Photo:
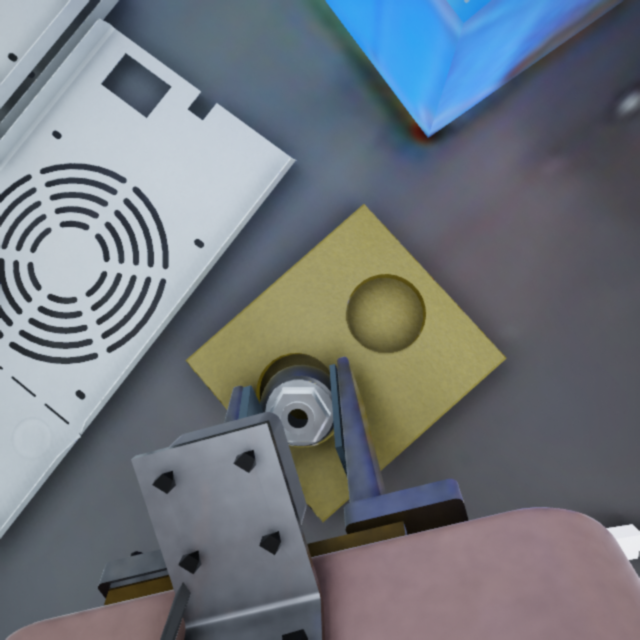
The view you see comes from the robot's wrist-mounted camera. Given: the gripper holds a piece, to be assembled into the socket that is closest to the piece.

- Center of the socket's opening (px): [295, 393]
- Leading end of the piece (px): [302, 404]
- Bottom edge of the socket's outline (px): [295, 433]
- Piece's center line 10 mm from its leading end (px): [299, 413]
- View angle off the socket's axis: 5 deg
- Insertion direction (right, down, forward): [0.05, 0.09, 0.99]
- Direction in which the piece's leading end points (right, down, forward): [0.08, -0.18, 0.98]
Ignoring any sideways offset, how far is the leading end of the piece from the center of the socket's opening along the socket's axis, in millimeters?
Can't tell exactly when looking along the axis: probably 0 to 22 mm. A look from the side would settle it.
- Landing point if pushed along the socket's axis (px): [304, 402]
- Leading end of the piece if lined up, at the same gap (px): [293, 393]
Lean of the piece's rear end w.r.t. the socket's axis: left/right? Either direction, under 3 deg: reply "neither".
neither
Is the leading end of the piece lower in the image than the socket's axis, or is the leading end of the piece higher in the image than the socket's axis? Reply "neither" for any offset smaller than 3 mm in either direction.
Lower
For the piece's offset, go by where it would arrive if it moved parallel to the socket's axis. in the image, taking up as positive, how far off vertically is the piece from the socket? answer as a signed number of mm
-3.7 mm
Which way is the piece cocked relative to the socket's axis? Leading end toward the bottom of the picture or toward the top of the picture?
Up
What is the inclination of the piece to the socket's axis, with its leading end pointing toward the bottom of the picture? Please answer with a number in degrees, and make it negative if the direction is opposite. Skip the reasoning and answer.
-16
